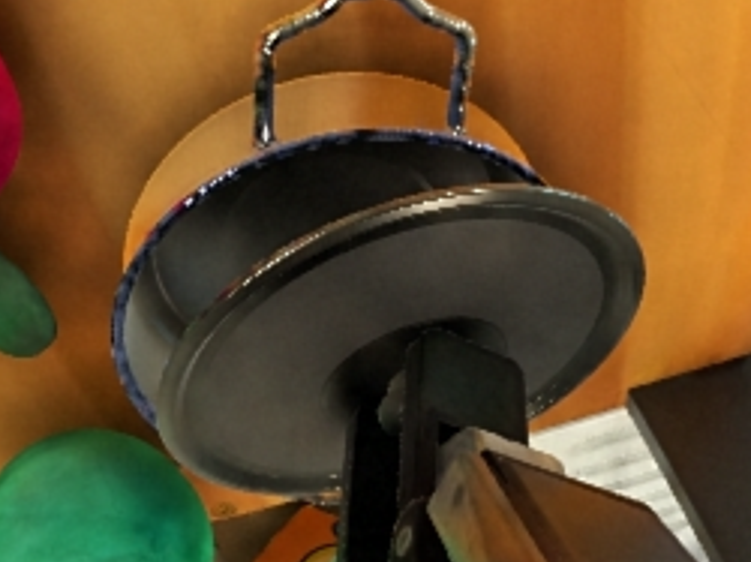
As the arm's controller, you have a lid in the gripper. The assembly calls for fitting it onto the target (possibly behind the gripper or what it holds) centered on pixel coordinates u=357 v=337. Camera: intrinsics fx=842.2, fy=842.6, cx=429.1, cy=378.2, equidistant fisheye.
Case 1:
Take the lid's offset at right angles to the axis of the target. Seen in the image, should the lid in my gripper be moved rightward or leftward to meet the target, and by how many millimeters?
Leftward, 8.5 mm

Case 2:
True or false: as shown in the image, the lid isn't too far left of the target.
True

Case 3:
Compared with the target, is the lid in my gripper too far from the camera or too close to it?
It's too close to the camera.

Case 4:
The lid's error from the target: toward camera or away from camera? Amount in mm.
Toward camera, 1.5 mm.

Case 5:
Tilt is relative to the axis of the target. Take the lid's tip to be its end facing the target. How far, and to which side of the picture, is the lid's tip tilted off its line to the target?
4.0° to the left

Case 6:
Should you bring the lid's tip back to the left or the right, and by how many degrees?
The right, 4.0°

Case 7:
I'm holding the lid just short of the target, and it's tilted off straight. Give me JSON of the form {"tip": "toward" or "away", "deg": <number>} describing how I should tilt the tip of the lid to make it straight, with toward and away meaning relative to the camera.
{"tip": "away", "deg": 10.0}

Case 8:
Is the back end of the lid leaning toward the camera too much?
No

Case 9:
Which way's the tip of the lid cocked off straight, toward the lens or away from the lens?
Toward
